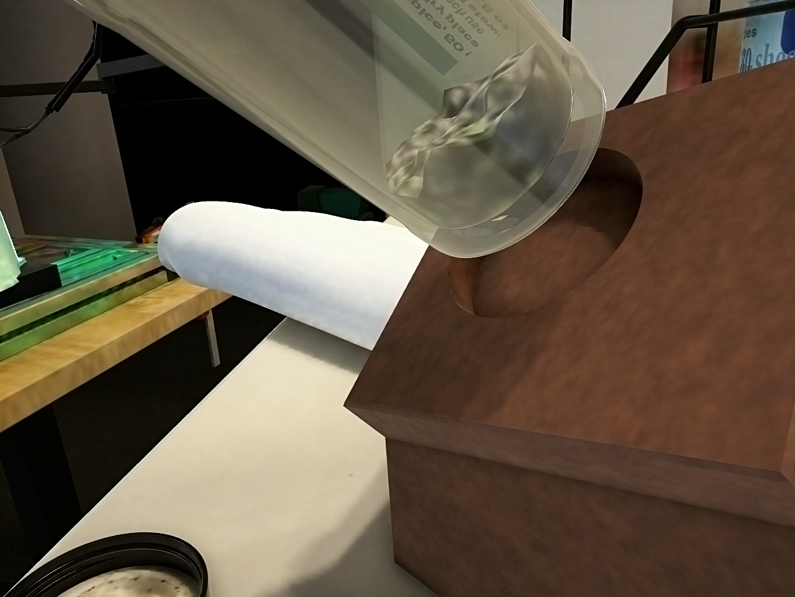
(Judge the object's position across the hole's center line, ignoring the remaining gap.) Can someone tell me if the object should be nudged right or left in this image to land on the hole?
It should be nudged left.

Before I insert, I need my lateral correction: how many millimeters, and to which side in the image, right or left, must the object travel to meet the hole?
4.2 mm, left

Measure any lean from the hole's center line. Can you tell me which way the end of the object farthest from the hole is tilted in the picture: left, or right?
Left

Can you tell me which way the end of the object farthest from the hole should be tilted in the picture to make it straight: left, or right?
Right

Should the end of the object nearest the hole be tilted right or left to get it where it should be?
left

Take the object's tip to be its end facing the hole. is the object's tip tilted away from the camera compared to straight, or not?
yes
